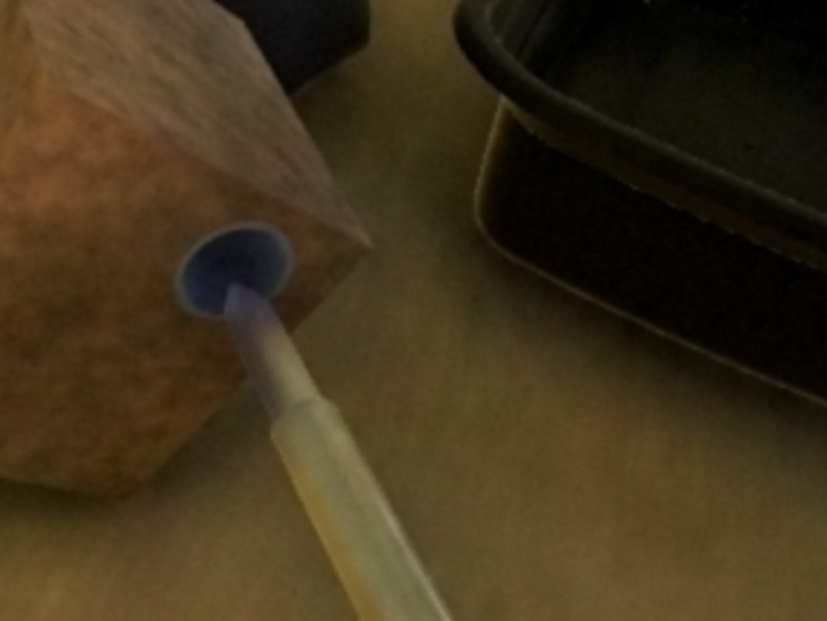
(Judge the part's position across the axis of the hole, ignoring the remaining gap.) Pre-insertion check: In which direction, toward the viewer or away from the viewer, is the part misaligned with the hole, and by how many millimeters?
Away from the viewer, 1.9 mm

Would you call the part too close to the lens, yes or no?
No

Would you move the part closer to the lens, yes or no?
Yes

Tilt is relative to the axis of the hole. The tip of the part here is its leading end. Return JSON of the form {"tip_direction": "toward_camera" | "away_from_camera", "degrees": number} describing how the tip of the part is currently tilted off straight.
{"tip_direction": "toward_camera", "degrees": 2}

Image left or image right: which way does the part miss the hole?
Image left

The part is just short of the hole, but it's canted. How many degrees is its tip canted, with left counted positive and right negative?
+3°
